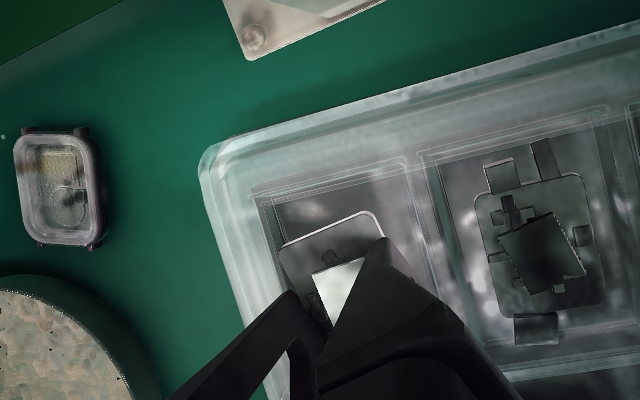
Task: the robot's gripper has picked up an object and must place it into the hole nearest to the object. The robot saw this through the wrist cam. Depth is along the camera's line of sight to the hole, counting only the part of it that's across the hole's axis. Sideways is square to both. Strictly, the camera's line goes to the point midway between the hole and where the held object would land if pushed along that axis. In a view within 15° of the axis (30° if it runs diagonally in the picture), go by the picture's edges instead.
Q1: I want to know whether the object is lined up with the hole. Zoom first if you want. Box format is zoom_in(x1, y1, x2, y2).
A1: zoom_in(180, 20, 560, 400)
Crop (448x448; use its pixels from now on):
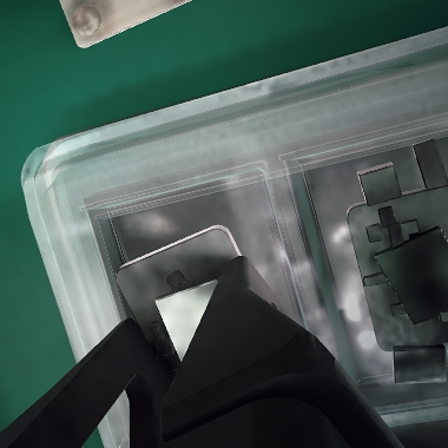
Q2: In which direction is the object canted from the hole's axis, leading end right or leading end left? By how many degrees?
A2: Left, 2 degrees
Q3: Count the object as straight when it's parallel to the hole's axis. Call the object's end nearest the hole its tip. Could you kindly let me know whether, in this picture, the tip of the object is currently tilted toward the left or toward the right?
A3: The tip is tilted toward the left.
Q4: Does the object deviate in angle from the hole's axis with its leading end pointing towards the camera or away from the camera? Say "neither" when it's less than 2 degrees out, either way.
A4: neither
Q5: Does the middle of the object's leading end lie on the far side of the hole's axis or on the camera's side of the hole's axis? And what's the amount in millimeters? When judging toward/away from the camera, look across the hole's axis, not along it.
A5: Camera's side, 2.5 mm
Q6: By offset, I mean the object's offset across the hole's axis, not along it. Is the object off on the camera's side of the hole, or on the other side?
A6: the camera's side
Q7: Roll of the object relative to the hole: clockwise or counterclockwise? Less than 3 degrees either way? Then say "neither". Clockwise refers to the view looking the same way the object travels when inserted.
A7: Counterclockwise
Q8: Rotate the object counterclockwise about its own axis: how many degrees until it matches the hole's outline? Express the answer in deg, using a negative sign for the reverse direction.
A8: -10
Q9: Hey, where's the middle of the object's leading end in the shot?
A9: (203, 316)
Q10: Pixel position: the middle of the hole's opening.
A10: (207, 311)
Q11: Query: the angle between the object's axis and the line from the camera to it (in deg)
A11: 25 degrees
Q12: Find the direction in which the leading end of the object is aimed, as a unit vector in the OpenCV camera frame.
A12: [0.21, -0.24, 0.95]
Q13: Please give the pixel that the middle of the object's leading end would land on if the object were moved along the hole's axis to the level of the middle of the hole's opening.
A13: (210, 303)
